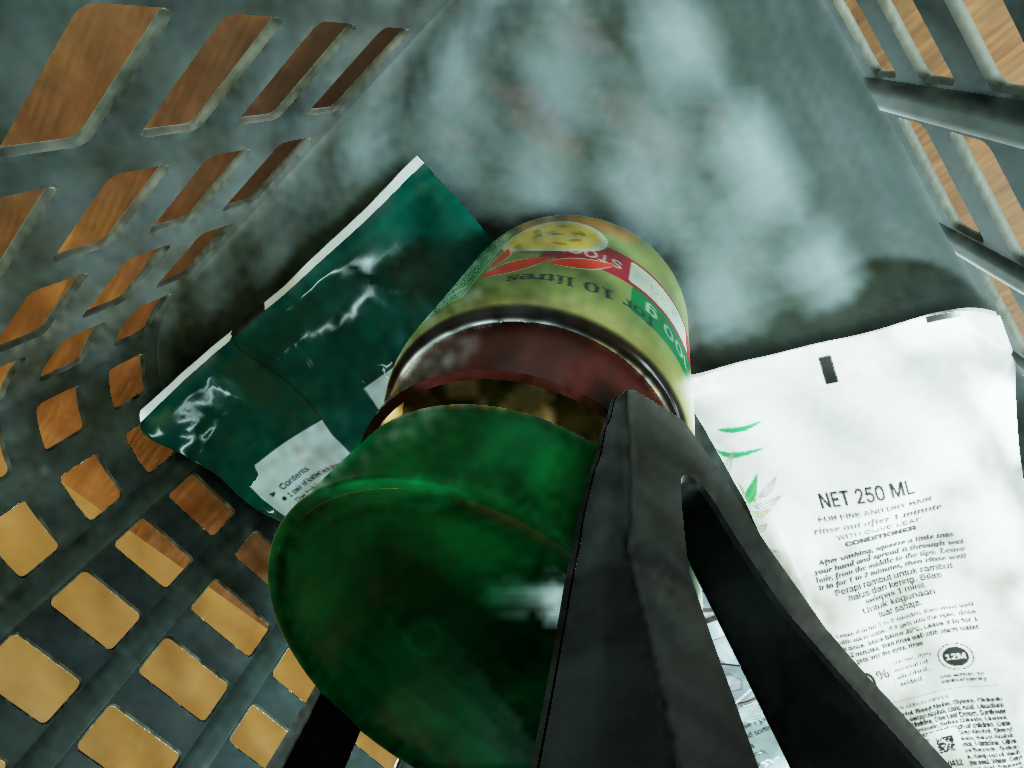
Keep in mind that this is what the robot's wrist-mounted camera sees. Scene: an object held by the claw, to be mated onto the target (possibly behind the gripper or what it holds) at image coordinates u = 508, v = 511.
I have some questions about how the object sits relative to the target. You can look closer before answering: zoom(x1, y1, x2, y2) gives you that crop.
zoom(260, 200, 790, 730)
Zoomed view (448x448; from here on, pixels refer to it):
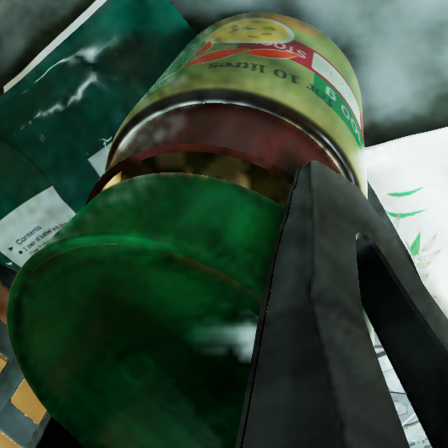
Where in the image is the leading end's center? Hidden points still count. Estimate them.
[206, 313]
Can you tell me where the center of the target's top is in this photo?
[209, 262]
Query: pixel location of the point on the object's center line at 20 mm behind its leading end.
[166, 393]
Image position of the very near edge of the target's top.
[244, 151]
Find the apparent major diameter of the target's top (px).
277 px
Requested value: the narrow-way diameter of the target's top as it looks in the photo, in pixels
202 px
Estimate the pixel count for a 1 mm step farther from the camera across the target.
3.4
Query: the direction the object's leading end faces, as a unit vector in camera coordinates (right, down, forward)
[0.34, -0.45, 0.83]
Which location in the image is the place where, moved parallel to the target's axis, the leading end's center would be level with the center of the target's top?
[216, 282]
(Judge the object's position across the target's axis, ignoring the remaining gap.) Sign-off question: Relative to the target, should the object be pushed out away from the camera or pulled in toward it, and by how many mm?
In toward the camera, 5.0 mm
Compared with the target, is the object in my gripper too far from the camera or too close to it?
It's too far from the camera.
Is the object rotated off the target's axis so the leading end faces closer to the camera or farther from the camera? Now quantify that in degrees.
Farther, 1°
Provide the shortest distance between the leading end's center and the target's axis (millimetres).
5.6 mm
